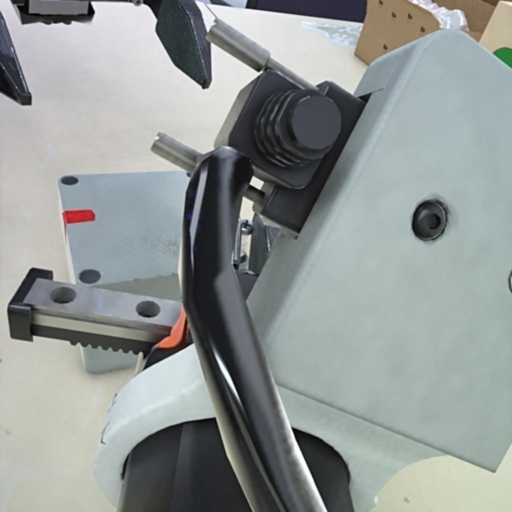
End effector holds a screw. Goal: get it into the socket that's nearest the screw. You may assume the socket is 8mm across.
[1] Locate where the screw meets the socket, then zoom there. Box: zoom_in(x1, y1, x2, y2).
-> zoom_in(190, 190, 290, 290)
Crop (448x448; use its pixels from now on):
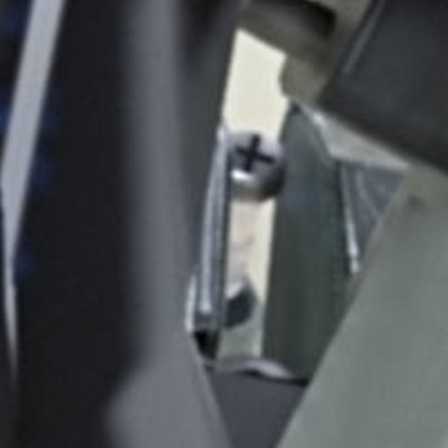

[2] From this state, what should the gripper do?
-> Tilt the screw's top 20° away from the camera, pivoting on its bottom. Then slide it straight in.

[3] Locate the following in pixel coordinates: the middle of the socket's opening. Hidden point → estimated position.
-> (214, 300)

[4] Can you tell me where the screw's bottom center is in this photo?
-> (220, 283)

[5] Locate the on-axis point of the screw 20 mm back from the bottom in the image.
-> (246, 177)

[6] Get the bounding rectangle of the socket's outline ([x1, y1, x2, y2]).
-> [174, 273, 254, 328]

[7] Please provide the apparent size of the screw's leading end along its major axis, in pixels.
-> 43 px

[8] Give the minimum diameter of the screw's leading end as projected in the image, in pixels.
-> 37 px

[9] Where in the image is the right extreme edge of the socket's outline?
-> (254, 309)

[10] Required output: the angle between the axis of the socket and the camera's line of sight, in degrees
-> 49°

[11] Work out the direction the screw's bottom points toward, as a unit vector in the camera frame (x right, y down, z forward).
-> [-0.15, 0.48, 0.87]

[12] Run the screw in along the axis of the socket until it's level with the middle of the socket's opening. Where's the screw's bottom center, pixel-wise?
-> (215, 303)
